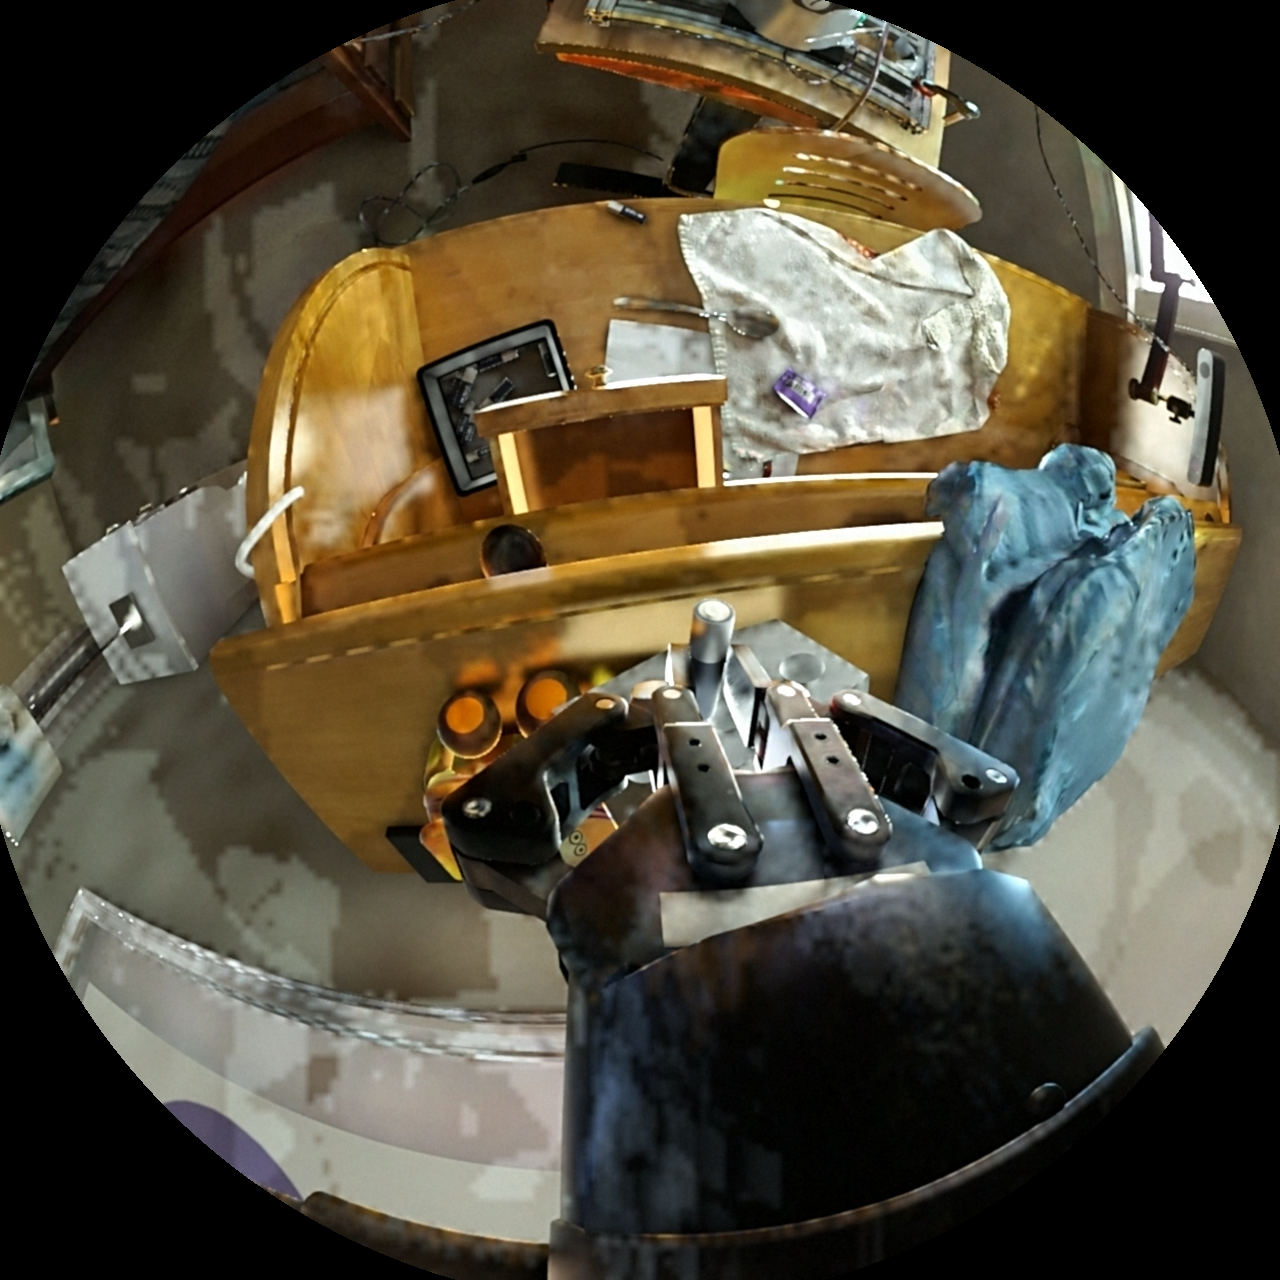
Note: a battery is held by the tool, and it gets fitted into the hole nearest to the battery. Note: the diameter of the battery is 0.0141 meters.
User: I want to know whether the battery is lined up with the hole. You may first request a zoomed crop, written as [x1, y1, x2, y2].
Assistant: [590, 600, 800, 810]
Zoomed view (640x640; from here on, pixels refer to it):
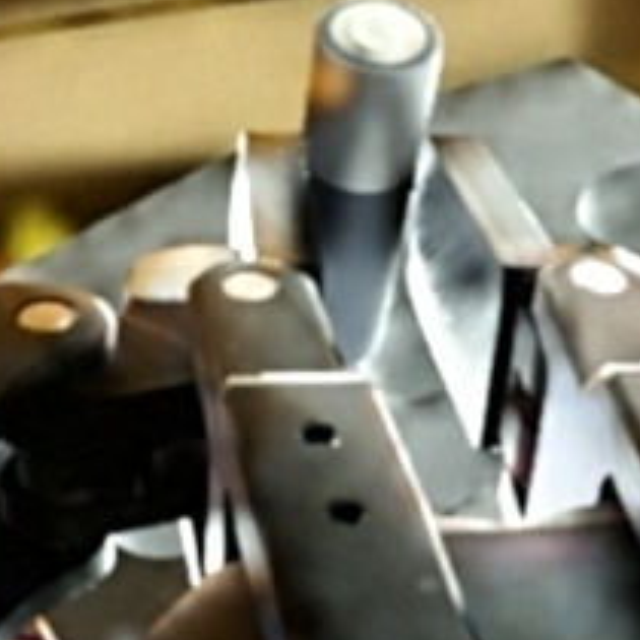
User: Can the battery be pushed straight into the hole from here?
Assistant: No. Swing the battery's back end 16 degrees left and 6 degrees away from the camera, pivoting on its leading end. Shift the battery 12.8 mm right and 2.3 mm towards the camera. Then push it straight in.
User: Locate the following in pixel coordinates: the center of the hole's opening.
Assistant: [430, 343]
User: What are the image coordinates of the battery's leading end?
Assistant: [328, 331]
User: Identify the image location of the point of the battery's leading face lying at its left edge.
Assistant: [276, 332]
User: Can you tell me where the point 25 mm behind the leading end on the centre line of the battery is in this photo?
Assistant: [352, 195]
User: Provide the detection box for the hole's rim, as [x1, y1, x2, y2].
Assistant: [356, 291, 504, 399]
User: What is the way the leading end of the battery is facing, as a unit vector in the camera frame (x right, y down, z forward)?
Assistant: [-0.02, 0.76, 0.65]
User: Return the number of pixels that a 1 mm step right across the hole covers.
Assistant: 7.5
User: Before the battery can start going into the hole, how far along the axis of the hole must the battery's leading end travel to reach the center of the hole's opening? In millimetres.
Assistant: 4.0 mm
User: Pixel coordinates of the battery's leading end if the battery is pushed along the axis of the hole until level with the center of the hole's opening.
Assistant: [333, 351]
